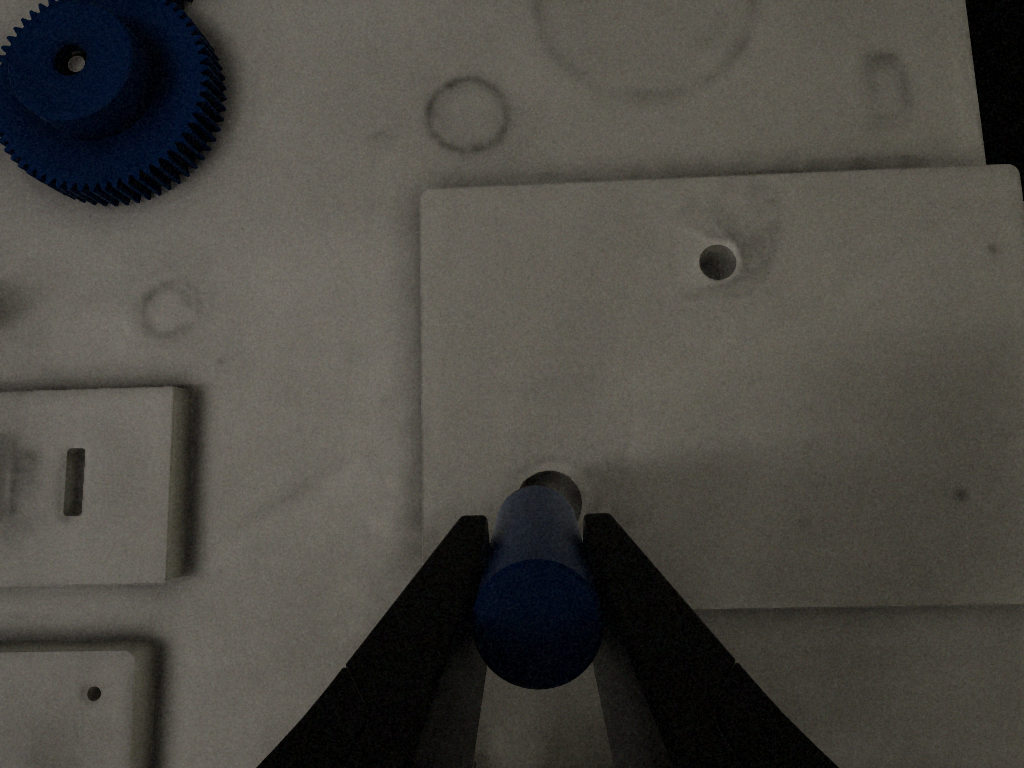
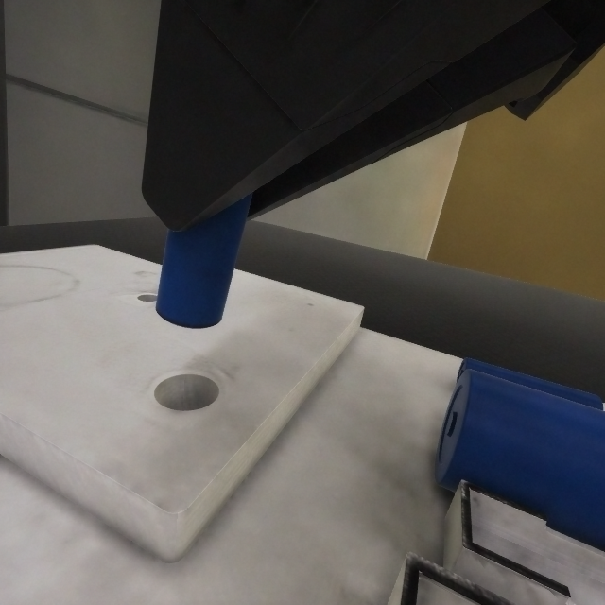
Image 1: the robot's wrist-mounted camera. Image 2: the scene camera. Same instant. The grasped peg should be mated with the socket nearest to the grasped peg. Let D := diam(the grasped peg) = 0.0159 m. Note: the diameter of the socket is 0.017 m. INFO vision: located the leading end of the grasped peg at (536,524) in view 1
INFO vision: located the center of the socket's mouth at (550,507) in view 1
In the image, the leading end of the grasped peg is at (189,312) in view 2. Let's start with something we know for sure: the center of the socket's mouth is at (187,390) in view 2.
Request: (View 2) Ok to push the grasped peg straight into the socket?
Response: No. Tilt the grasped peg's back end 7° to the left and 5° further from the camera, pivoting on its leading end. Shift the grasped peg 0.8 mm to the right and 3.5 mm further from the camera. Then guide it straight in.
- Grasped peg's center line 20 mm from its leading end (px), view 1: (536,554)
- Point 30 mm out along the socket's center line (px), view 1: (553,518)
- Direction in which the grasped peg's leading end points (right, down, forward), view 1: [0.04, -0.02, 1.00]
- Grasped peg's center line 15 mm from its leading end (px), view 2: (201,256)
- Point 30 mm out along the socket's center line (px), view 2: (194,290)
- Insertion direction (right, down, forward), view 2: [-0.17, 0.93, 0.33]
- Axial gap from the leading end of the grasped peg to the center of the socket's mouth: 25.3 mm
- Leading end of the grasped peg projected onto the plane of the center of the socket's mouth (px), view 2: (183,398)
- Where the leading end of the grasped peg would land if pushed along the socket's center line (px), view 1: (536,514)
